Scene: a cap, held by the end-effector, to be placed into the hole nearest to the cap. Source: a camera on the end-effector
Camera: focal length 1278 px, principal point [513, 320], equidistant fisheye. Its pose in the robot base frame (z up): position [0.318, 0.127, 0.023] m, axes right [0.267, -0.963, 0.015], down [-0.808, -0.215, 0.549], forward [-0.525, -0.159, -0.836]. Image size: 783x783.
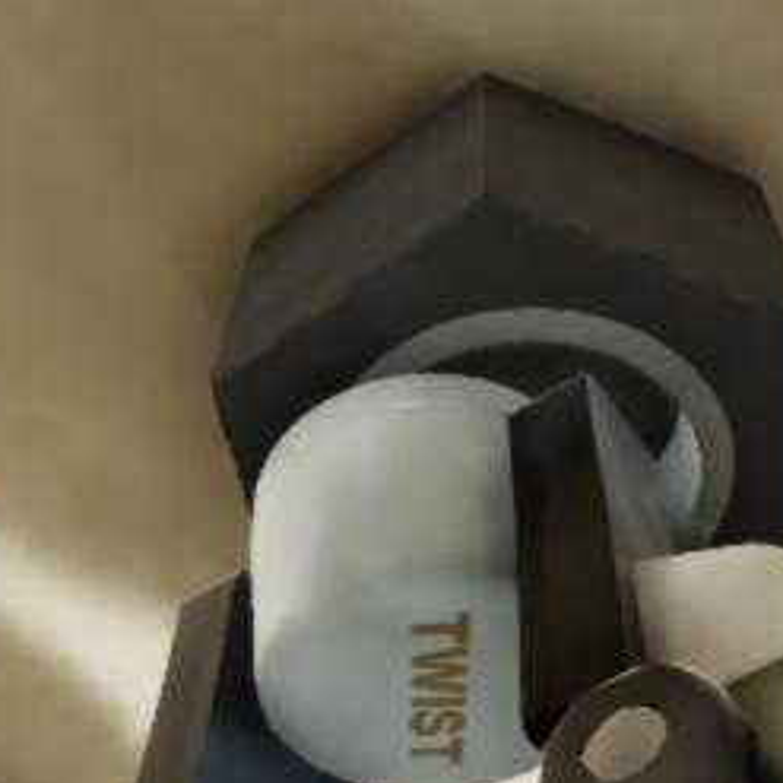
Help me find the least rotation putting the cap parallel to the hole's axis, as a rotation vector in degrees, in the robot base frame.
[-5, -1, 0]

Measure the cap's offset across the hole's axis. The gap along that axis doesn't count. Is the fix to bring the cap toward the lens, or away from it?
Toward the lens, 1.4 mm.

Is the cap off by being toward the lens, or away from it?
Away from the lens, 1.4 mm.

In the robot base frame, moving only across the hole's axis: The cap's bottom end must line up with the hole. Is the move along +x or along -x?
+x

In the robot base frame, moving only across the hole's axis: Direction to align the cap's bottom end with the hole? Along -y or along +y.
-y

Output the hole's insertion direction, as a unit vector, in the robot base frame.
[0.00, 0.00, -1.00]

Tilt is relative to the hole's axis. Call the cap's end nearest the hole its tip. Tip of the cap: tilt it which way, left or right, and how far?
5.0° to the right

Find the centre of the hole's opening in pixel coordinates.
[526, 489]

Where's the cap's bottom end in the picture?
[424, 513]

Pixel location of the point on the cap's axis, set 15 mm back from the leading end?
[432, 634]

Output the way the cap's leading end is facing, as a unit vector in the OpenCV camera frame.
[-0.10, -0.56, 0.83]

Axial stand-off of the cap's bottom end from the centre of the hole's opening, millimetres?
2.0 mm

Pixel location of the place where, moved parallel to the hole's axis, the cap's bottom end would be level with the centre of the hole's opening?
[424, 499]
